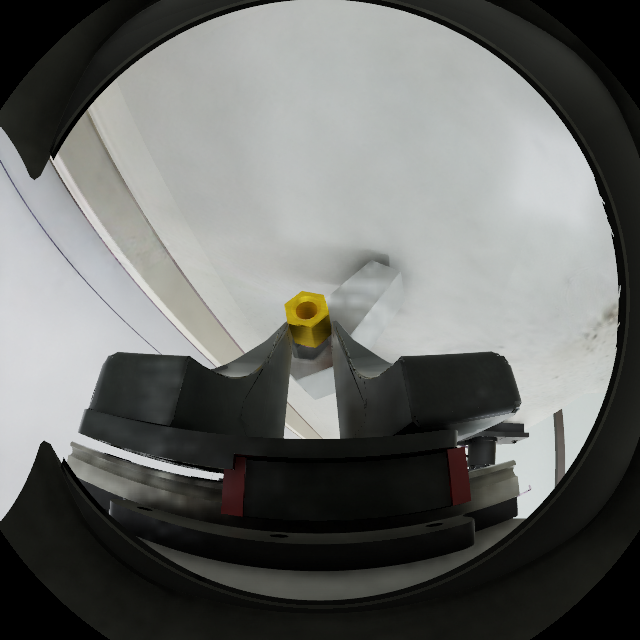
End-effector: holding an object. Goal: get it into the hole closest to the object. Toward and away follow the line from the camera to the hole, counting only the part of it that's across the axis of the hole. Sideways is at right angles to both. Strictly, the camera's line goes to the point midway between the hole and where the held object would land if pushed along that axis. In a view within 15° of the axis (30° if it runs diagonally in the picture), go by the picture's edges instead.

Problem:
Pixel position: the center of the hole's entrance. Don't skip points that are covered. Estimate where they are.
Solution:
[309, 342]

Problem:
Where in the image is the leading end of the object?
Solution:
[312, 334]

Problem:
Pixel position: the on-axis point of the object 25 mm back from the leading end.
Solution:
[306, 310]

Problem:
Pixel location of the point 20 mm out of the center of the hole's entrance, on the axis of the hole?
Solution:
[296, 323]

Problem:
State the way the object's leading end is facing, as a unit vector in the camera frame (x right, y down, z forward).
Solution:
[0.09, 0.55, 0.83]

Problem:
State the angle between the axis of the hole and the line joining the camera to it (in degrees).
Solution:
39°

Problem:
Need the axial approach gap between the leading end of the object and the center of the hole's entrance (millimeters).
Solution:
6.8 mm

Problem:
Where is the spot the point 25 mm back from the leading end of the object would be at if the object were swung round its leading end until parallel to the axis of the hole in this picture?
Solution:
[296, 308]

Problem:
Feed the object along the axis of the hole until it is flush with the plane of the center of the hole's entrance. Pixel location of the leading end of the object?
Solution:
[315, 340]

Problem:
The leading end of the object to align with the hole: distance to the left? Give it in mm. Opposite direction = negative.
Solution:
4.2

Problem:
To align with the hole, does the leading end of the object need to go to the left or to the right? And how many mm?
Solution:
Left, 4.2 mm

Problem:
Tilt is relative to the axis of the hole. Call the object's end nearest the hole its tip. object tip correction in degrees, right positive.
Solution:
9

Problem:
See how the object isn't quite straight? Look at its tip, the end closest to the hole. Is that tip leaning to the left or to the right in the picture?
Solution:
Left

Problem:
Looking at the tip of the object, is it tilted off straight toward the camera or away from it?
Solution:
Away

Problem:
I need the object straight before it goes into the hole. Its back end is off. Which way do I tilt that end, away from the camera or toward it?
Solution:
Away from the camera.
